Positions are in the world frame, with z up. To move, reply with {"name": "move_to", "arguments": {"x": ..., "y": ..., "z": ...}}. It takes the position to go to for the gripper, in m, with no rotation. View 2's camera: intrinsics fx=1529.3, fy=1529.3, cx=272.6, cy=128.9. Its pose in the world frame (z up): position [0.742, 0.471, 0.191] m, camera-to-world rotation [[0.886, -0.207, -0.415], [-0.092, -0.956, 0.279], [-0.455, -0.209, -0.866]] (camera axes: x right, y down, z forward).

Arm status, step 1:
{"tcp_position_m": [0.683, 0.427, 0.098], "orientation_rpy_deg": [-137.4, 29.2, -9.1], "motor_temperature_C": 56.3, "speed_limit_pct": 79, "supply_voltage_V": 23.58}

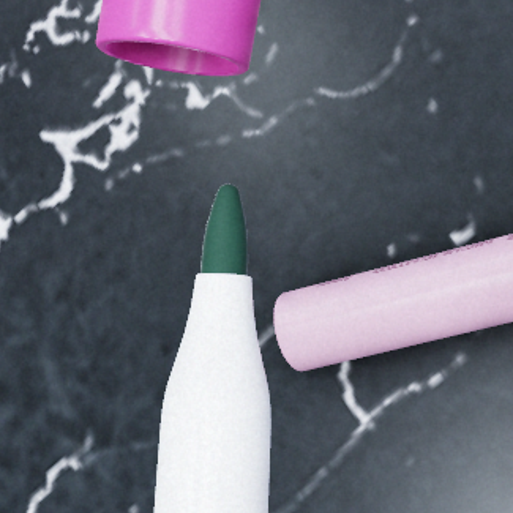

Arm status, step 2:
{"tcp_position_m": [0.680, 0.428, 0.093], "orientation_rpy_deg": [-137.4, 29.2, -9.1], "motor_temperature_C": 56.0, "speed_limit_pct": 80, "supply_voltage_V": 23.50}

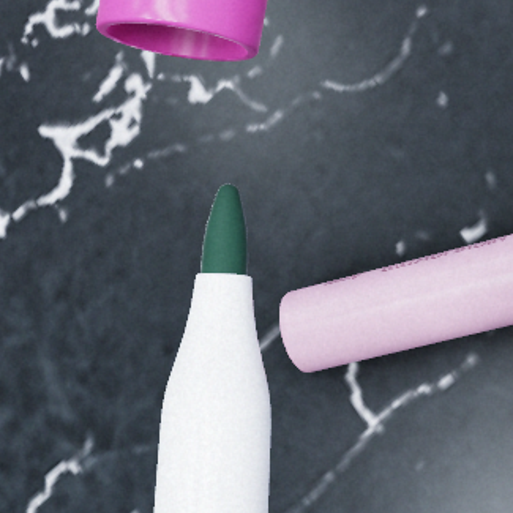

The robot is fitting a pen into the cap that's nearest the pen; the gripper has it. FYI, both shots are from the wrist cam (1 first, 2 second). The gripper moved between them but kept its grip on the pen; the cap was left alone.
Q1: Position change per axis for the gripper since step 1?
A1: [-0.003, 0.001, -0.005]
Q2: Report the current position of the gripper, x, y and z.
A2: [0.680, 0.428, 0.093]
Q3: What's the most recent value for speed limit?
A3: 80%
